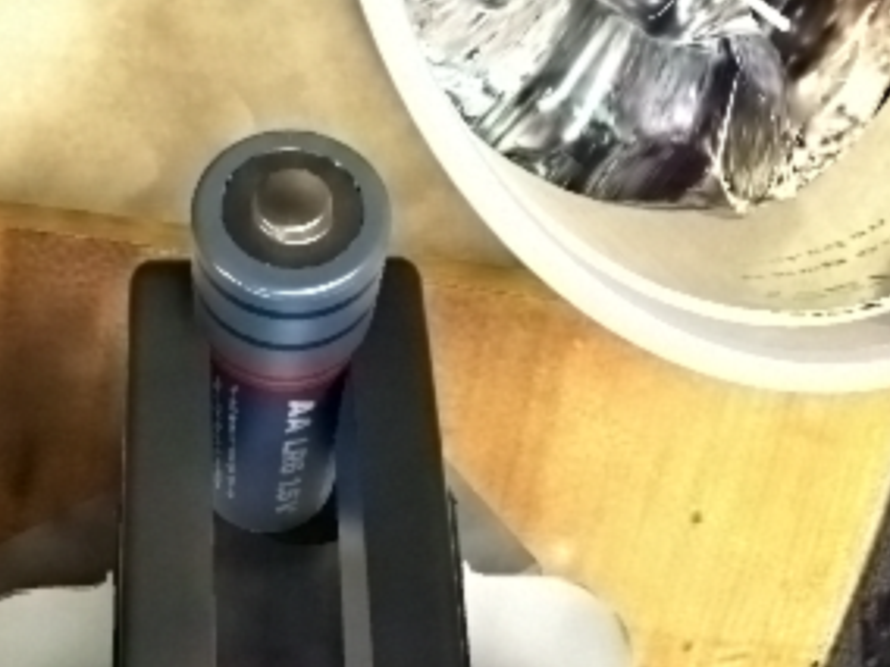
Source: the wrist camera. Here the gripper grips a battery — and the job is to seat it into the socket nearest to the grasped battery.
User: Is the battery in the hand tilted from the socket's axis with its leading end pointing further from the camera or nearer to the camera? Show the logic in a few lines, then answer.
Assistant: If it were straight, the battery would be seen about 41° from end-on
It's seen about 21° from end-on
Its back end leans 41 - 21 = 20° nearer to the camera, so its leading end points further from the camera
=> Further

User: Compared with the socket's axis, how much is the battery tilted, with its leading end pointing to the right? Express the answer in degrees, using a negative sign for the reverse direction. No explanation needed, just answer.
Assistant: -8

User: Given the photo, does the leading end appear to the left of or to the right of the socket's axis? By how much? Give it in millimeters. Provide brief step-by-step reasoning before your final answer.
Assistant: Leading end at (266, 470), socket at (313, 486)
Gap along the axis ≈ 2.4 mm
Pushed straight in, it lands at (270, 485)
Its miss has a component of 41.5 px to the left
Scale that way ≈ 9.72 px/mm
Offset = 41.5 / 9.72 = 4.3 mm
=> Left, 4.3 mm

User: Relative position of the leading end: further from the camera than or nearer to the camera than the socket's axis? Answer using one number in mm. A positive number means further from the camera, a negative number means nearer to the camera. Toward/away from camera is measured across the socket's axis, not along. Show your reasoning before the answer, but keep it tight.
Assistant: Leading end at (266, 470), socket at (313, 486)
Gap along the axis ≈ 2.4 mm
Pushed straight in, it lands at (270, 485)
Its miss has a component of 11.5 px further from the camera
Scale that way ≈ 7.4 px/mm
Offset = 11.5 / 7.4 = 1.6 mm
=> 1.6

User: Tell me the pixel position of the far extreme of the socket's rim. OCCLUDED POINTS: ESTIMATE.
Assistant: (299, 434)

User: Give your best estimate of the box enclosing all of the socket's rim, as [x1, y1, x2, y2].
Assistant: [241, 432, 386, 545]

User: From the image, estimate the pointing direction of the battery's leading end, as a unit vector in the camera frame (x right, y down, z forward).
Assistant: [0.01, 0.46, 0.89]

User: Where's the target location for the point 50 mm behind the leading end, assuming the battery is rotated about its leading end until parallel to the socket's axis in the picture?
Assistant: (155, 50)

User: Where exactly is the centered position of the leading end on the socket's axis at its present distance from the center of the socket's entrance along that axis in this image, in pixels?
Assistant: (310, 472)
